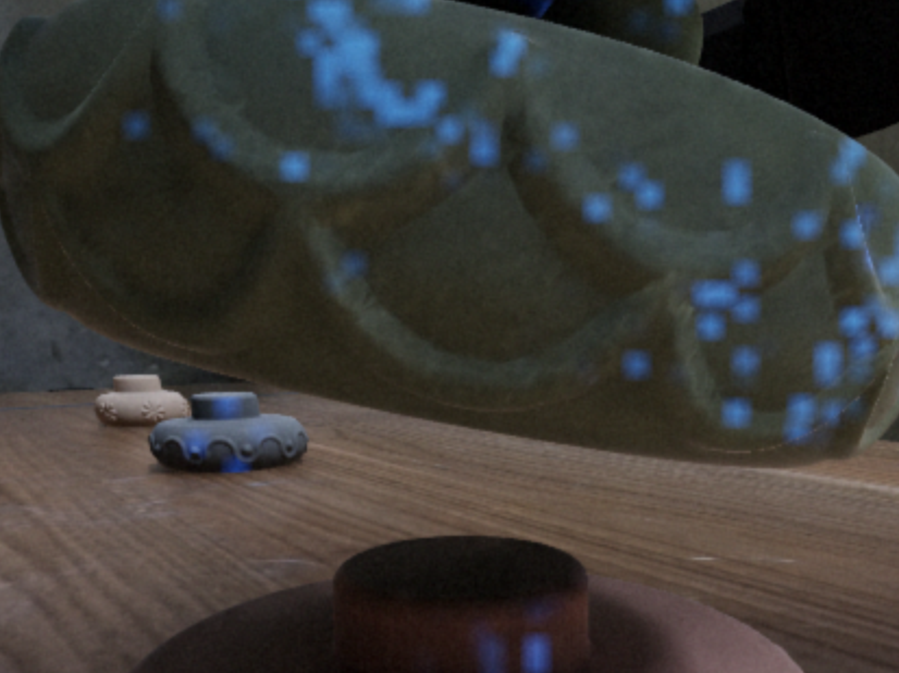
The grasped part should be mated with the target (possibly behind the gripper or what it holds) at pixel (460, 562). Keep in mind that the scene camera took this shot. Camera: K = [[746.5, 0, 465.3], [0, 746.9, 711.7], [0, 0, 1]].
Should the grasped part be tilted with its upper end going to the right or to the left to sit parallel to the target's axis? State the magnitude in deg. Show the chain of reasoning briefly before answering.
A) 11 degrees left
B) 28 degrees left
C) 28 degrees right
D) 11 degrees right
Leading end at (461, 390)
20 mm back along its center line: (508, 101)
If it were straight, that would be at (457, 96)
The difference has a component of 50.8 px to the right
At about 13.53 px/mm, that's 50.8 / 13.53 = 3.8 mm
Its upper end leans asin(3.8 / 20) = 11° that way, so its leading end points to the left
Answer: A
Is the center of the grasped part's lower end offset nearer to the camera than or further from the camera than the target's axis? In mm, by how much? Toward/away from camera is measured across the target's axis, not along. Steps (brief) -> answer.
Leading end at (461, 390), target at (460, 562)
Gap along the axis ≈ 16.1 mm
Pushed straight on, it lands at (464, 573)
Its miss has a component of 11.3 px nearer to the camera
Scale that way ≈ 2.85 px/mm
Offset = 11.3 / 2.85 = 4.0 mm
Answer: 4.0 mm nearer
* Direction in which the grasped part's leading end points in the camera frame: [-0.17, 0.88, 0.45]
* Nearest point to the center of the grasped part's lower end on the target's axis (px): (457, 387)
